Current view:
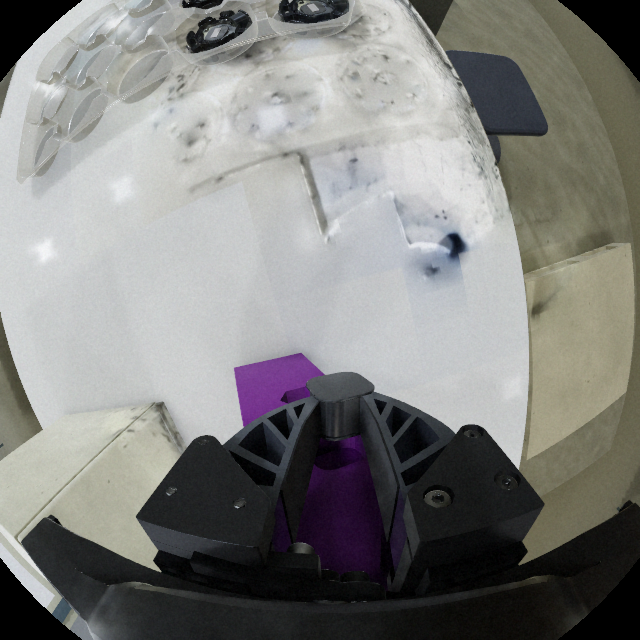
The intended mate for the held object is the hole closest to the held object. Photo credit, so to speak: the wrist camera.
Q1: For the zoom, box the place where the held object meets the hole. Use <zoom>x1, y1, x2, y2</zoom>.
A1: <zoom>270, 350, 420, 500</zoom>
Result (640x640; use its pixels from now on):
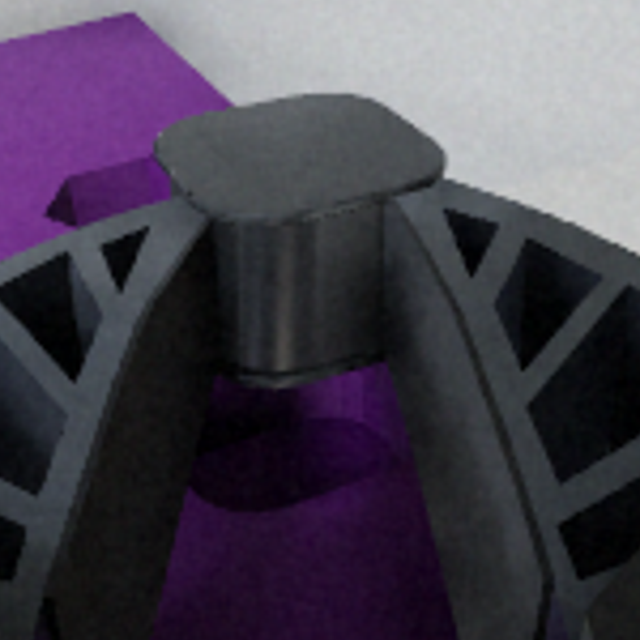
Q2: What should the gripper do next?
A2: Swing the held object's back end 4° left, pivoting on its leading end. Shift the held object 3.1 mm left and 2.5 mm towards the camera. Then guide it straight in.
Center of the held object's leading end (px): [302, 317]
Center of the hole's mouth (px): [286, 419]
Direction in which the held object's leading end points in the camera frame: [0.06, 0.98, 0.19]
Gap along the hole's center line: 12.2 mm
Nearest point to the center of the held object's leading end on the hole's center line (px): [275, 333]
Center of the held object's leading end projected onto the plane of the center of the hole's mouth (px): [312, 402]
